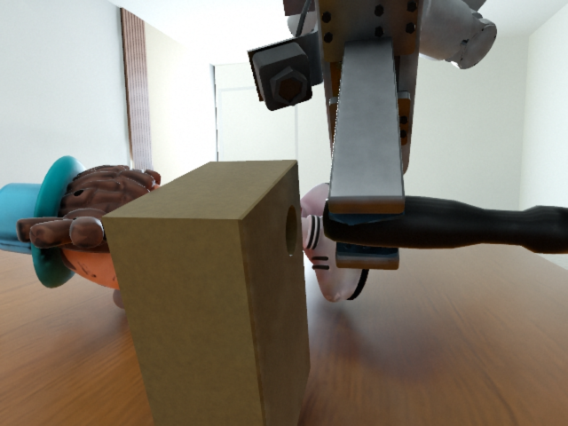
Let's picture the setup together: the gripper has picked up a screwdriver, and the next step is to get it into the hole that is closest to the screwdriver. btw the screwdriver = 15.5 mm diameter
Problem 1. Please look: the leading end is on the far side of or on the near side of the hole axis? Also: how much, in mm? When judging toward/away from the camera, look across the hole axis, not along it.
near side, 1.8 mm

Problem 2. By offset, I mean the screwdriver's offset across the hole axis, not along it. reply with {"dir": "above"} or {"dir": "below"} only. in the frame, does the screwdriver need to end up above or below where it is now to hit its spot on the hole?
{"dir": "below"}

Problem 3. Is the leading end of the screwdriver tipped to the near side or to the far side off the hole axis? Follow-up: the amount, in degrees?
far side, 1 degree

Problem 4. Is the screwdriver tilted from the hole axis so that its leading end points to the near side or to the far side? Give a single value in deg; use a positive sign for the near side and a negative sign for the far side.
-1

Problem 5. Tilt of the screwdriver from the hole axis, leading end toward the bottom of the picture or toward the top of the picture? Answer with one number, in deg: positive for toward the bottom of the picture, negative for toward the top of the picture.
-2
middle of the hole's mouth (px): (291, 230)
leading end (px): (322, 217)
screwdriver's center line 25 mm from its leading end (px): (408, 221)
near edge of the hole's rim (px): (285, 230)
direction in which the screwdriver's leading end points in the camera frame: [-0.96, -0.05, 0.27]
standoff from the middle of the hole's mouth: 10.2 mm
